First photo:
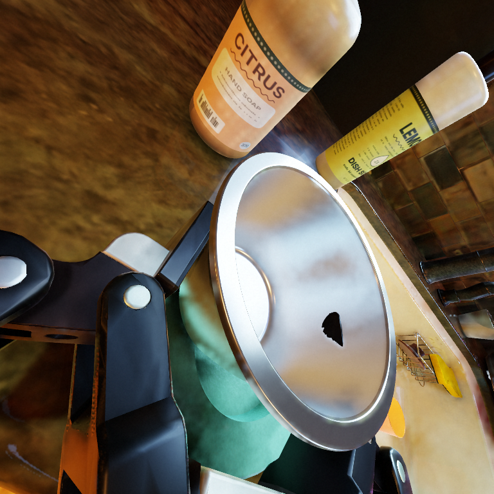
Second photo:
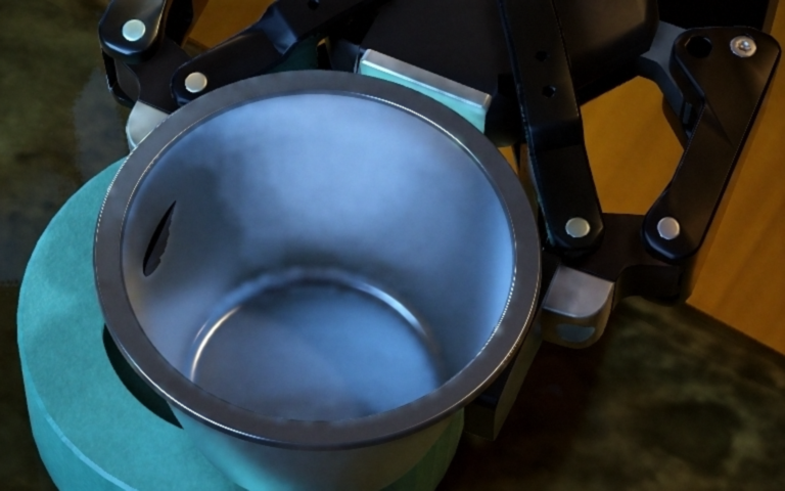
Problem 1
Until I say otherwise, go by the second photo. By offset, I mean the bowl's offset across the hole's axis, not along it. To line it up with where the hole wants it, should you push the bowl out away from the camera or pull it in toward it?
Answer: Push out

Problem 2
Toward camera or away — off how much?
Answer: 20.1 mm toward the camera.

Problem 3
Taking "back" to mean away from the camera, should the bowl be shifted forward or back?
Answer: back

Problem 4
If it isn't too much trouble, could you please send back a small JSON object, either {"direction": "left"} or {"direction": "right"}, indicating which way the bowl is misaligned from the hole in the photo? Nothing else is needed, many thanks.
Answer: {"direction": "right"}
